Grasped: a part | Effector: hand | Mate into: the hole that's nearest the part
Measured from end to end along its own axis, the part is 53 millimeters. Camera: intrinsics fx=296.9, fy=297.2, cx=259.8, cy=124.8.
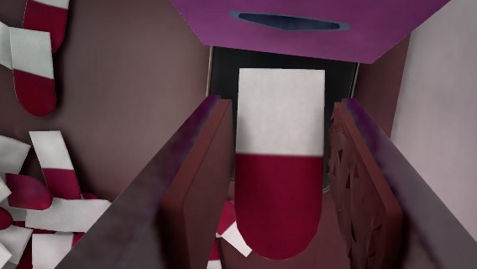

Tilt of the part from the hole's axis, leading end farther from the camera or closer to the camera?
closer
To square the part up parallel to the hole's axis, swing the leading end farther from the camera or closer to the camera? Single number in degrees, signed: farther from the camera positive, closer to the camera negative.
2
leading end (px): (281, 70)
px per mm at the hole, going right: 3.5
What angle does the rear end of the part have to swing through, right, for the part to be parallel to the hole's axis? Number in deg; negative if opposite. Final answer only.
-6
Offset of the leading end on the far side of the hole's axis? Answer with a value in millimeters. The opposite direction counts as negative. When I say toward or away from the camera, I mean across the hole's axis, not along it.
0.3
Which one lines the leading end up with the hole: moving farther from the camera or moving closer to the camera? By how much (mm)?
closer, 0.3 mm
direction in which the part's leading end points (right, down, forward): [0.03, -1.00, 0.02]
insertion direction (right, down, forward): [0.13, -0.99, 0.04]
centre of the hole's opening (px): (288, 23)
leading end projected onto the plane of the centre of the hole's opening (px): (287, 24)
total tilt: 6 deg
